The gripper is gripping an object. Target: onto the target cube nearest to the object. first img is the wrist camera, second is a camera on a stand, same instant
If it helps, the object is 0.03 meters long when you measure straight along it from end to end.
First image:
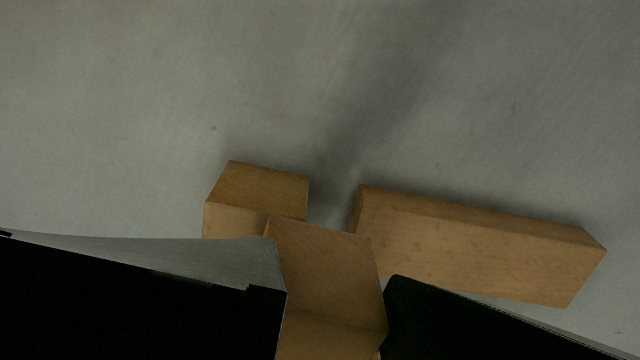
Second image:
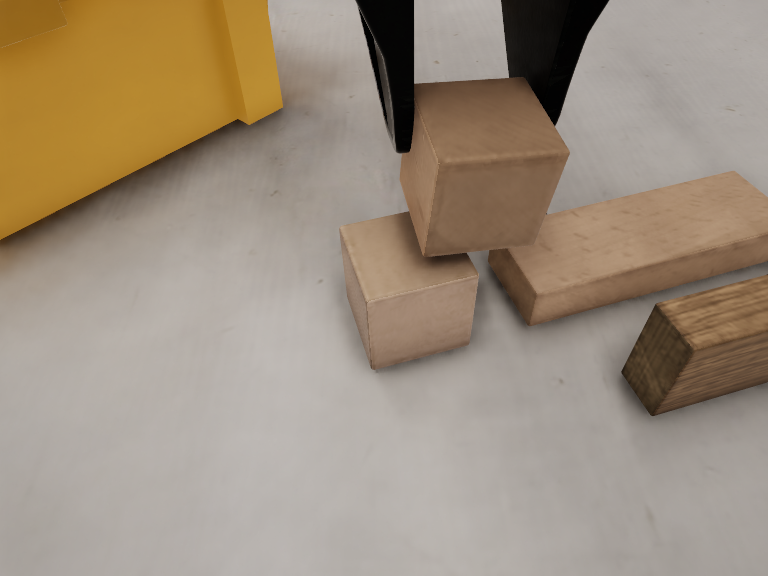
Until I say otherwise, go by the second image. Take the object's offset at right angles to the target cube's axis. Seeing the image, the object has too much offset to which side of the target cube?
The right
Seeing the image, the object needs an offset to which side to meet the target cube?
The left
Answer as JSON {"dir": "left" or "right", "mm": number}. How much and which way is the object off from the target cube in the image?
{"dir": "right", "mm": 14.9}
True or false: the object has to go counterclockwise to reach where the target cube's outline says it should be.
True.
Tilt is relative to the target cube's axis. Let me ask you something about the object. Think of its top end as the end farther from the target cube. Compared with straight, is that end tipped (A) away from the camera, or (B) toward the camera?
B
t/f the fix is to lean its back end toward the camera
false
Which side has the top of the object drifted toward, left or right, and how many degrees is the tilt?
Right, 5°
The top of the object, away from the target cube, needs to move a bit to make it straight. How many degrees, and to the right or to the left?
5° to the left
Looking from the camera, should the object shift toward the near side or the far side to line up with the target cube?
Near side
